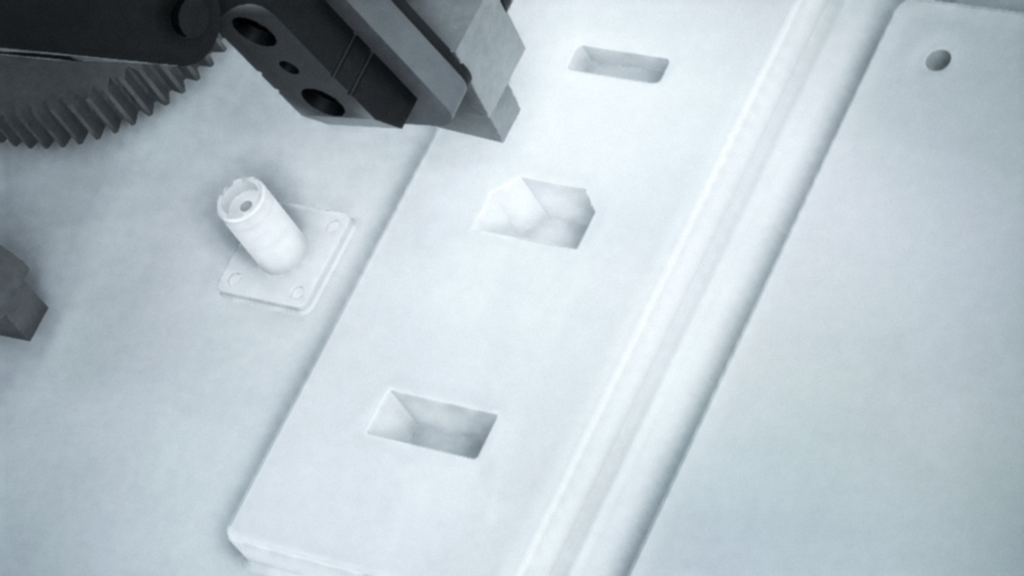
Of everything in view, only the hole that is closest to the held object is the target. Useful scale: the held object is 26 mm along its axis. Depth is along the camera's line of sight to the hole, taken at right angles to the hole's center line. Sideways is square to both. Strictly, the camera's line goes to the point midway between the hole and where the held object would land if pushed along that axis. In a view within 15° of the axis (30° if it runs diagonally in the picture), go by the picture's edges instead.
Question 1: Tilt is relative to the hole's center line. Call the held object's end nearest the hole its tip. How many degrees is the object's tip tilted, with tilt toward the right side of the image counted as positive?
-4°

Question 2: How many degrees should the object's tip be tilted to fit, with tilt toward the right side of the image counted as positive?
4°

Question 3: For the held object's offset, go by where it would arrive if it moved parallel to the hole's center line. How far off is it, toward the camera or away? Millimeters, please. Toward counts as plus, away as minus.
-1.7 mm

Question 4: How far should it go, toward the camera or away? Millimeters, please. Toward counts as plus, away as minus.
+1.7 mm

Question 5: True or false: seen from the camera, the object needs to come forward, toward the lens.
True

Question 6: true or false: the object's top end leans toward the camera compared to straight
true

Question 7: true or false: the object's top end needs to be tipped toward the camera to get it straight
false
